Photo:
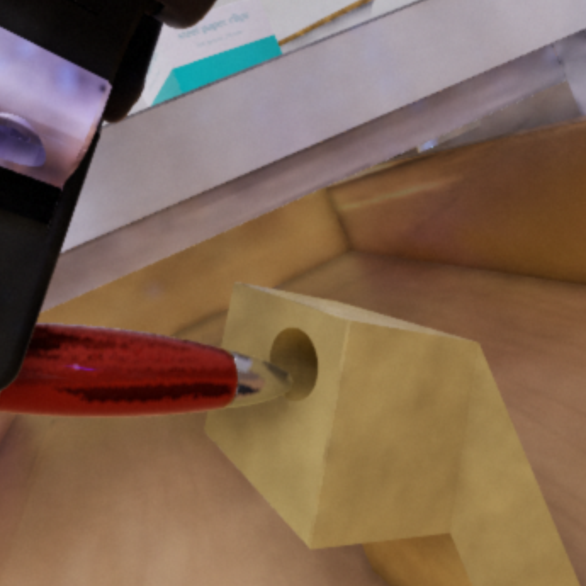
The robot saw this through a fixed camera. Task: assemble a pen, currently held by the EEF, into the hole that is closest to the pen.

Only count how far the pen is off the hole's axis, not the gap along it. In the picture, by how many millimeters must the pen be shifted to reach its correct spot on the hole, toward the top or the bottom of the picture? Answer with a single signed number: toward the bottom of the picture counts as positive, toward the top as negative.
-3.4 mm
